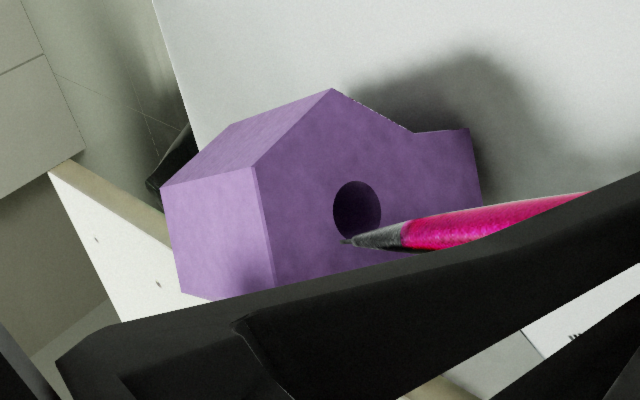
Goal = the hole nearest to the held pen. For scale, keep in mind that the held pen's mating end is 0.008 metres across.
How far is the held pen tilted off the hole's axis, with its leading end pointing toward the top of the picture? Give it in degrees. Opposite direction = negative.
-1

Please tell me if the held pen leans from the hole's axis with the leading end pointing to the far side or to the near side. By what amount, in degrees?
near side, 1 degree

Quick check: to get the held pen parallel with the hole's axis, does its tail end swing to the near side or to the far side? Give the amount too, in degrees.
near side, 1 degree

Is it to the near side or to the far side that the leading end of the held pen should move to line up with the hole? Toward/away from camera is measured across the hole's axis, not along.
far side

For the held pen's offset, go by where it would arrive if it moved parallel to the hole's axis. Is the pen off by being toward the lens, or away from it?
Toward the lens, 5.7 mm.
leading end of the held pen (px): (341, 242)
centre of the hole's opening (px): (357, 211)
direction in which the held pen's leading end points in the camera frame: [-0.60, 0.10, 0.79]
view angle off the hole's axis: 39 degrees
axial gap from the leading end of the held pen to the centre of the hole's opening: 0.8 mm
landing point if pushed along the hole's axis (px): (338, 242)
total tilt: 2 degrees
